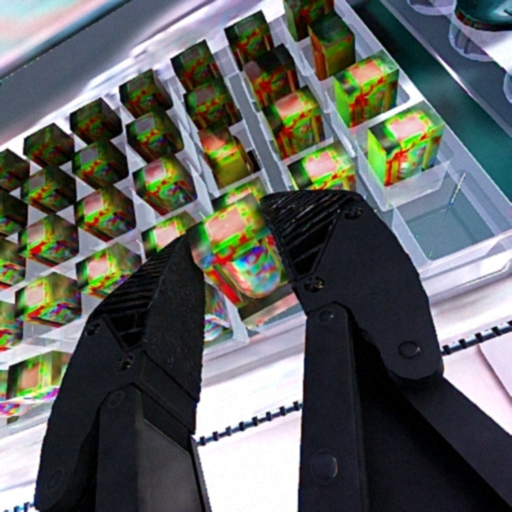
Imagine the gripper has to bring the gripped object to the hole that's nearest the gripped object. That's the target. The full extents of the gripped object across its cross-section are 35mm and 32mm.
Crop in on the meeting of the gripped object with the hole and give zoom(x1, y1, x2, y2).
zoom(190, 220, 380, 410)
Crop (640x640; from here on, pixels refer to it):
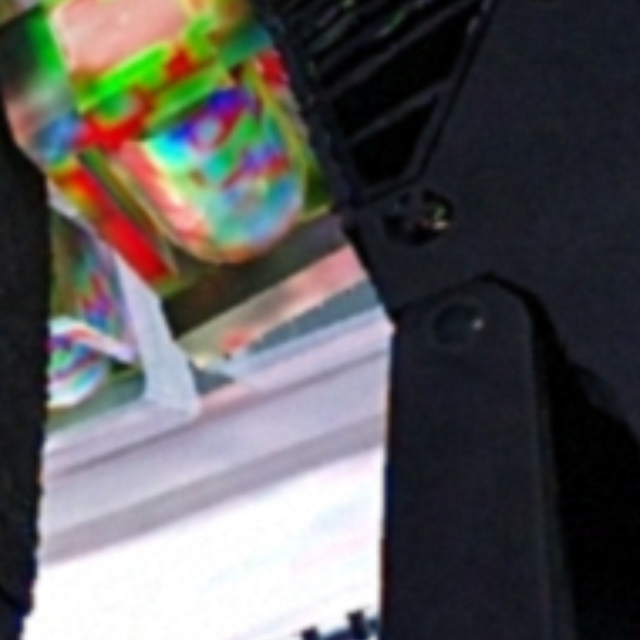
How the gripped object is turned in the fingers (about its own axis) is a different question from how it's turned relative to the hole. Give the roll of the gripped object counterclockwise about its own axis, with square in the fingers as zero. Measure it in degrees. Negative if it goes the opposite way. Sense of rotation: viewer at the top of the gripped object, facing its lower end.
+8
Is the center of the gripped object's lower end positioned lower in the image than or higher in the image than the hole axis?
Lower
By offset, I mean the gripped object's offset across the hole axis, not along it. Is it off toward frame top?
No
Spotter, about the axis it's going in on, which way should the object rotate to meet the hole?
Clockwise
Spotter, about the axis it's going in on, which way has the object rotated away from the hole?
Counterclockwise
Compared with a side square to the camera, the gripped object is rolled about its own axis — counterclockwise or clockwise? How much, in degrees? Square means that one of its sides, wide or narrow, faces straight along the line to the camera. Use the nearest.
Clockwise, 7°
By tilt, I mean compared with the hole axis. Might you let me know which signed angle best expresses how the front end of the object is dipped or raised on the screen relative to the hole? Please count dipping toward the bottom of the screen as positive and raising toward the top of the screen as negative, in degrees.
+14°
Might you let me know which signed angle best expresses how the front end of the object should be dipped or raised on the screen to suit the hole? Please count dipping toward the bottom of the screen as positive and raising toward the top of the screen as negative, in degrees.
-14°
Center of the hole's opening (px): [276, 218]
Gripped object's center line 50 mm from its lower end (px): [123, 29]
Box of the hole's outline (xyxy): [135, 69, 437, 378]
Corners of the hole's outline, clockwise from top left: [135, 159], [349, 69], [437, 286], [197, 378]
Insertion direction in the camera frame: [0.30, 0.37, 0.88]
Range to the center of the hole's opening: 18.2 cm
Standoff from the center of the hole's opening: 1.28 cm
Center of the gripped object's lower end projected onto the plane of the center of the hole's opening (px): [288, 259]
